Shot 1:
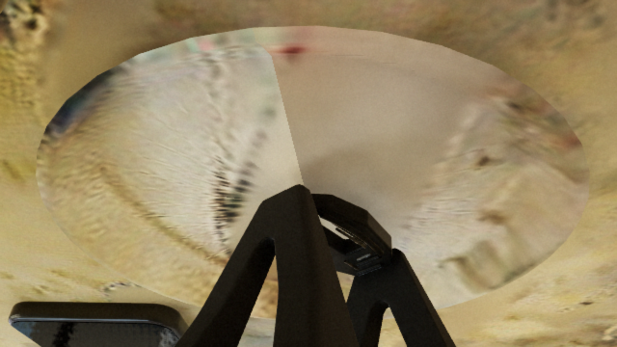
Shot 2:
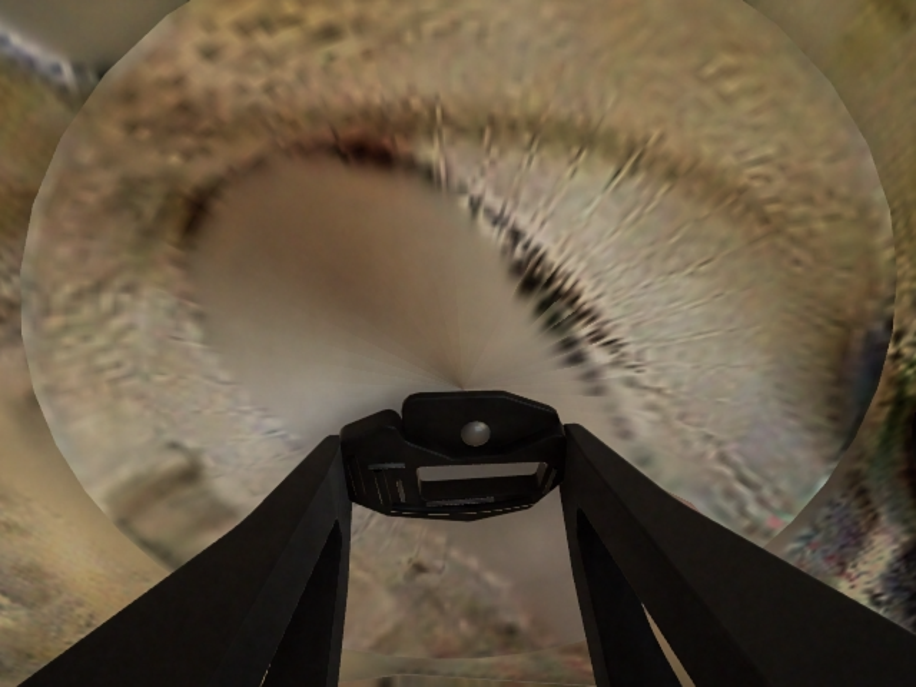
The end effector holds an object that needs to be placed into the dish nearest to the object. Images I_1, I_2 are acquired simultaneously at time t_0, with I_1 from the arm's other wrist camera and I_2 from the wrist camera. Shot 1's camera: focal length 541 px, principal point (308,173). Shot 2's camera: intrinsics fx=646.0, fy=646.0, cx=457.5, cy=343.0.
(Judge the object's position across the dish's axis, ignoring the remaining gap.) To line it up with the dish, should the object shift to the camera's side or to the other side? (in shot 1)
the other side
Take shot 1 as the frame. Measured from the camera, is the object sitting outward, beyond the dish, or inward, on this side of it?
Inward
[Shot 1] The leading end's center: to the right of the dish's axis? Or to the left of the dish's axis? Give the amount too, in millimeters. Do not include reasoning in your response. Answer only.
Right, 5.7 mm
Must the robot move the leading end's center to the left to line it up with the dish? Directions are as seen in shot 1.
Yes
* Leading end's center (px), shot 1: (332,228)
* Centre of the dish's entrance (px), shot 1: (311,228)
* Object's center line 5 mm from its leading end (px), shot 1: (331,244)
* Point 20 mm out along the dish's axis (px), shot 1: (308,294)
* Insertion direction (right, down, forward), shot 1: [0.05, -0.81, 0.59]
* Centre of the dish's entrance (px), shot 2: (459,414)
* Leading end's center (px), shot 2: (454,449)
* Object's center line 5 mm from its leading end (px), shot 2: (455,469)
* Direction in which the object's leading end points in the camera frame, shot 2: [-0.05, -0.54, 0.84]
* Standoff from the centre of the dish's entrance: 1.7 mm
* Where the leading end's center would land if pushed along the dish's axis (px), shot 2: (453,443)
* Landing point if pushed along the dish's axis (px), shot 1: (332,223)
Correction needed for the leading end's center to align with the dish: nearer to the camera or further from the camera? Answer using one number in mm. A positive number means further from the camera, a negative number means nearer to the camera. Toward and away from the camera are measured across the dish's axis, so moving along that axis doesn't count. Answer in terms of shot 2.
-6.5
